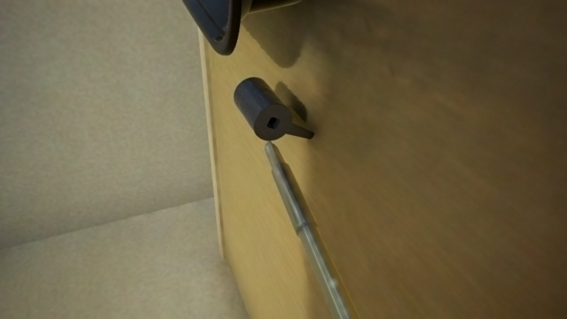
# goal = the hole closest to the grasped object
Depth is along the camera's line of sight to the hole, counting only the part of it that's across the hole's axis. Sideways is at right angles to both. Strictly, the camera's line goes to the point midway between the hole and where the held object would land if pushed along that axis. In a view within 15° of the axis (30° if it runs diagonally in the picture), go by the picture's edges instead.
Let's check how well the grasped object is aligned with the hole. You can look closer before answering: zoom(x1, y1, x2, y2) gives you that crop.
zoom(210, 100, 310, 200)
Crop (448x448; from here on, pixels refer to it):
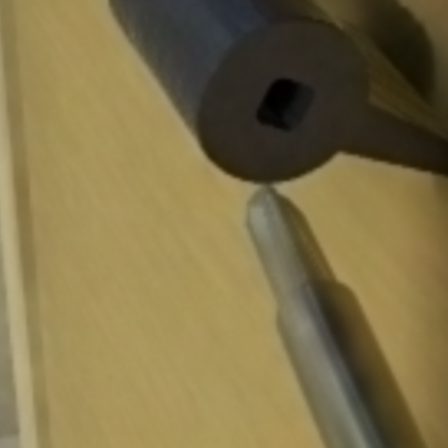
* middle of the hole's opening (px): (285, 104)
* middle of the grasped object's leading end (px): (261, 190)
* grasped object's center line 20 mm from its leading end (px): (311, 303)
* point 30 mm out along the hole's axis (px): (404, 258)
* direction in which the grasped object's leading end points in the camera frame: [-0.26, -0.54, 0.80]
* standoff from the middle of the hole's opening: 15.0 mm
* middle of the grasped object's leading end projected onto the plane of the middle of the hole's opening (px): (209, 116)
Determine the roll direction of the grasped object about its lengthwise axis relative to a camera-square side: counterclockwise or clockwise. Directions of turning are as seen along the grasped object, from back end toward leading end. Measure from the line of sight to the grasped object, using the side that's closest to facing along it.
counterclockwise
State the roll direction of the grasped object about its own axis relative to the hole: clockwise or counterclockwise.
clockwise
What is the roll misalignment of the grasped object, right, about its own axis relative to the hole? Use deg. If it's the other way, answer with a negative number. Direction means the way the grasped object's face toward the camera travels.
14
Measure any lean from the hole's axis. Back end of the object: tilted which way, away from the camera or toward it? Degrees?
Toward the camera, 6°
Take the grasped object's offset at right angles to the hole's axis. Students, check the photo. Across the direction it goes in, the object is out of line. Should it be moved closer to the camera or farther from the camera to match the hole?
Farther
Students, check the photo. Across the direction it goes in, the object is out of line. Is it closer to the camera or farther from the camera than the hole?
Closer
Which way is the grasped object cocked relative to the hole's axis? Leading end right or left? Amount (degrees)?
6° right
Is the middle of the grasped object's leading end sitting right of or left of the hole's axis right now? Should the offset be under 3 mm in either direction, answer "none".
left
